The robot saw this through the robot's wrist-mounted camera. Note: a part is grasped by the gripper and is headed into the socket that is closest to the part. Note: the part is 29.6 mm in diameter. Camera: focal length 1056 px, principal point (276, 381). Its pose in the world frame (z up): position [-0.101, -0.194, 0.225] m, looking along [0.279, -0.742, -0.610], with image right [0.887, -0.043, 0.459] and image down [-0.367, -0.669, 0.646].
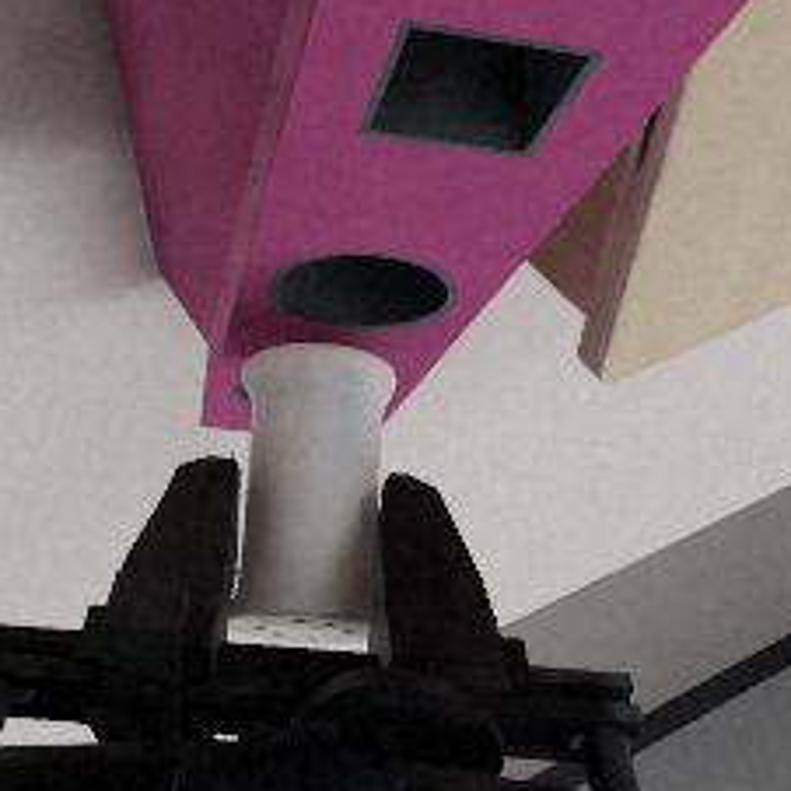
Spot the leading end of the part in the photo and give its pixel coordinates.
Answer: (319, 373)
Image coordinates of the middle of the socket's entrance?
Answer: (362, 292)
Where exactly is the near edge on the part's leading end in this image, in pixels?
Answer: (320, 341)
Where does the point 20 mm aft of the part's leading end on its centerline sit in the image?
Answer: (313, 471)
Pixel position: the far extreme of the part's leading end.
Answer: (318, 401)
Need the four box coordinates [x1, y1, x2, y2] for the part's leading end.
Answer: [243, 340, 396, 401]
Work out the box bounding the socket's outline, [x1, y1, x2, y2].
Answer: [279, 255, 448, 325]
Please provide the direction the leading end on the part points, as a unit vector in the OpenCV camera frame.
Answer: [0.07, -0.92, 0.38]
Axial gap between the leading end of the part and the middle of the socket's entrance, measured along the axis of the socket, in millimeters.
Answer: 9 mm
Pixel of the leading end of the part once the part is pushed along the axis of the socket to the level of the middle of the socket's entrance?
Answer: (322, 328)
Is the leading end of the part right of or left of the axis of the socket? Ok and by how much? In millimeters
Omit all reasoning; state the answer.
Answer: Left, 7 mm
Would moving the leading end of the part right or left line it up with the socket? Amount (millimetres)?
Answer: Right, 7 mm
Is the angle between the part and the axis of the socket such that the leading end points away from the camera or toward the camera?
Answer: Away
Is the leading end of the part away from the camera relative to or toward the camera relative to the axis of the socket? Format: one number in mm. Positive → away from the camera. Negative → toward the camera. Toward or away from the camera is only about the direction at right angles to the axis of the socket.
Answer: 18
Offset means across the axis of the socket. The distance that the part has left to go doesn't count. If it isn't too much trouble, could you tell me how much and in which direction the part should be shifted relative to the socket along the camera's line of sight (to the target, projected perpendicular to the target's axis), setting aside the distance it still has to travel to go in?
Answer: 18 mm toward the camera
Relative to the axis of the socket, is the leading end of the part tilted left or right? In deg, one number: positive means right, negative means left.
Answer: -1
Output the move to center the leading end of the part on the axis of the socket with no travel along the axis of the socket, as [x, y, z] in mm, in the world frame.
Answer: [2.9, 16.6, 10.2]
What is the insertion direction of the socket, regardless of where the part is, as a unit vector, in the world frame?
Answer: [0.51, 0.39, -0.77]
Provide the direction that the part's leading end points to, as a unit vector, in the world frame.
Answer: [0.51, 0.33, -0.80]
